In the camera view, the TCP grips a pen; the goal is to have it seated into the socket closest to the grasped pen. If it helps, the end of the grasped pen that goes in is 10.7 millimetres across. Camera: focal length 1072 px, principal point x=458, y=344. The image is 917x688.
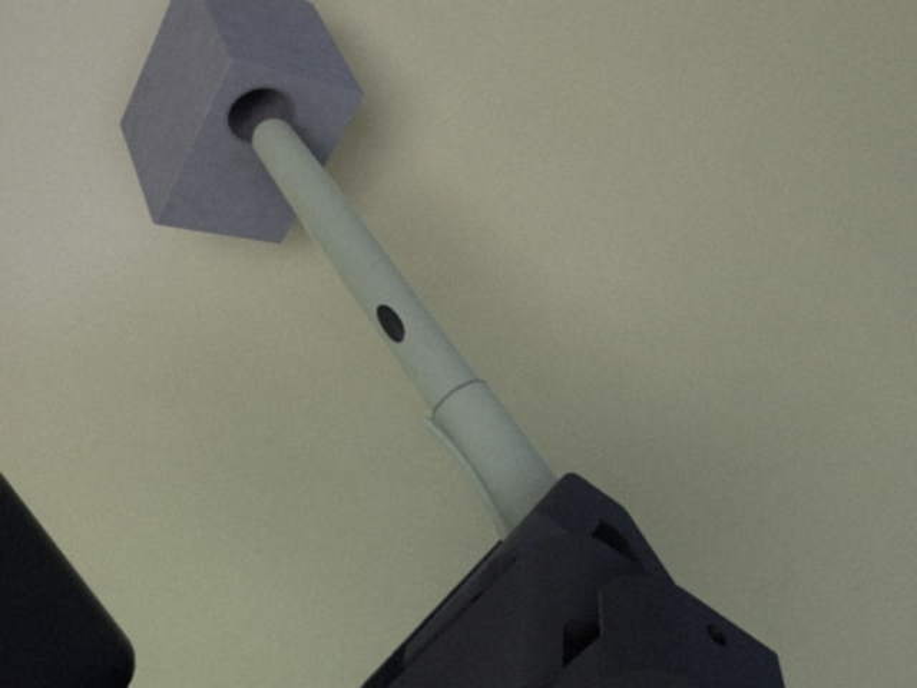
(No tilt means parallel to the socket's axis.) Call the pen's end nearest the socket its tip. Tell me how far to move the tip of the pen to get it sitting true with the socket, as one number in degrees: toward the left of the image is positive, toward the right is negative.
-8°
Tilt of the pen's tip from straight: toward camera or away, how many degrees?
Toward, 8°
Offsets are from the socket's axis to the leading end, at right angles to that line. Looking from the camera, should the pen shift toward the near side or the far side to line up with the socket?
Near side
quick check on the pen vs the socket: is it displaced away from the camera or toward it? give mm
away from the camera, 3 mm
